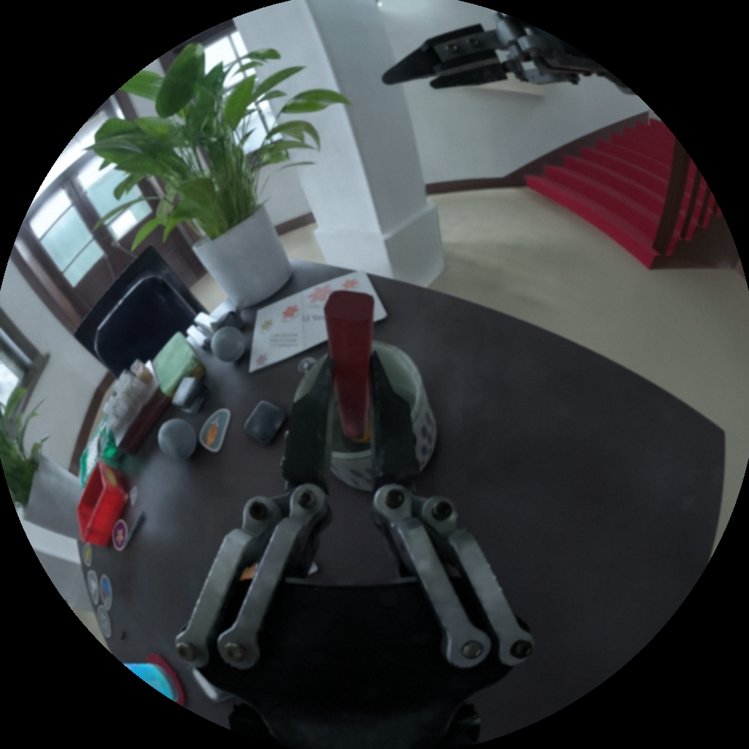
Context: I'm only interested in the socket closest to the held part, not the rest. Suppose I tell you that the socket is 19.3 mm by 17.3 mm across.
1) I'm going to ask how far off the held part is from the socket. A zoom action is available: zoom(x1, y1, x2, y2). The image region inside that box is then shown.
zoom(290, 370, 390, 470)
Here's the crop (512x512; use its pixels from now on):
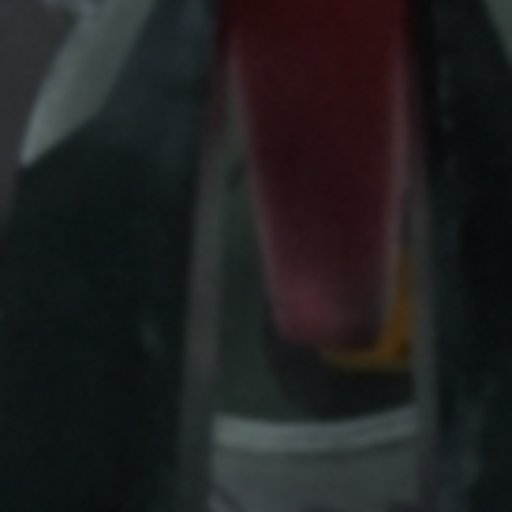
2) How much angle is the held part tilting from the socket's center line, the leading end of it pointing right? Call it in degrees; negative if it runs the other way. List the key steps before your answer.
Leading end at (335, 301)
50 mm back along its center line: (326, 146)
If it were straight, that would be at (206, 127)
The difference has a component of 116.7 px right
At about 8.45 px/mm, that's 116.7 / 8.45 = 13.8 mm
Its top leans asin(13.8 / 50) = 16° that way, so its leading end points left
So: -16
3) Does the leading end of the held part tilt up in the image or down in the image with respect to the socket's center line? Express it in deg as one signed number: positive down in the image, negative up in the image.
-4
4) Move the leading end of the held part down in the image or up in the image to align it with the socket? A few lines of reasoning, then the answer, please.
Leading end at (335, 301), socket at (391, 306)
Gap along the axis ≈ 18.4 mm
Pushed straight in, it lands at (370, 347)
Its miss has a component of 39.3 px down in the image
Scale that way ≈ 5.87 px/mm
Offset = 39.3 / 5.87 = 6.7 mm
So: up
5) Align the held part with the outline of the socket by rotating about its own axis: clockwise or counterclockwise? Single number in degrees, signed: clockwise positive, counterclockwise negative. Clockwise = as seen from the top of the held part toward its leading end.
-7
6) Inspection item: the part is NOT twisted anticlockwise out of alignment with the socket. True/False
True
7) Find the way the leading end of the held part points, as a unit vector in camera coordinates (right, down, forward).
[-0.05, 0.53, 0.85]
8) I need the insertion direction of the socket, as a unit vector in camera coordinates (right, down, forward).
[0.23, 0.57, 0.79]
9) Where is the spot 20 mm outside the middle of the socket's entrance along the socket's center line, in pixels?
(355, 253)
